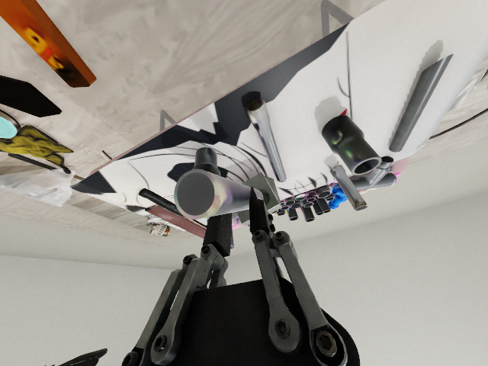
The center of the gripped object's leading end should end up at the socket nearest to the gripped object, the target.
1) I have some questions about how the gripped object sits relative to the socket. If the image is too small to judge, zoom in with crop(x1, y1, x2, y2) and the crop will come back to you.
crop(210, 130, 310, 230)
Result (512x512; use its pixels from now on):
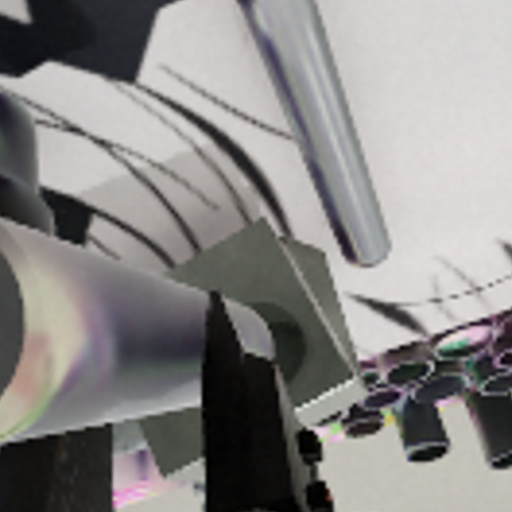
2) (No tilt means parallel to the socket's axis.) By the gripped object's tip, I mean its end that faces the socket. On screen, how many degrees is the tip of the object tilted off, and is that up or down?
9°, up
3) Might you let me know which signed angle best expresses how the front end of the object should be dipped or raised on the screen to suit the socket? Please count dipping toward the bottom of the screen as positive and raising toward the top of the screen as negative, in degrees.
+9°
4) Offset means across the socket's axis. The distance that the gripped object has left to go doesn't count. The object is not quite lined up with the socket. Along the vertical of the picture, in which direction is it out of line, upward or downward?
Downward
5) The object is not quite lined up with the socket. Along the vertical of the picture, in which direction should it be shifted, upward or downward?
Upward
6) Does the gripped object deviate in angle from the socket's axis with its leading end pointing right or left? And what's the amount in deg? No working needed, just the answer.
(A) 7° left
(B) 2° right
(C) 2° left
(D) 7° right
C
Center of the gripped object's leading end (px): [225, 350]
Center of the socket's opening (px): [259, 348]
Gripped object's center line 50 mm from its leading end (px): [175, 346]
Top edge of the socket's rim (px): [257, 302]
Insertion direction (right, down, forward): [0.32, 0.26, 0.91]
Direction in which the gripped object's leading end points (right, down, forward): [0.27, 0.11, 0.96]
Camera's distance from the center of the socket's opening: 26.7 cm
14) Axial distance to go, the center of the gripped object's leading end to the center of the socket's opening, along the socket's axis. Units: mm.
Hard to tell at this size: about 33 to 60 mm. A closer look would settle it.
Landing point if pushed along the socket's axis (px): [265, 375]
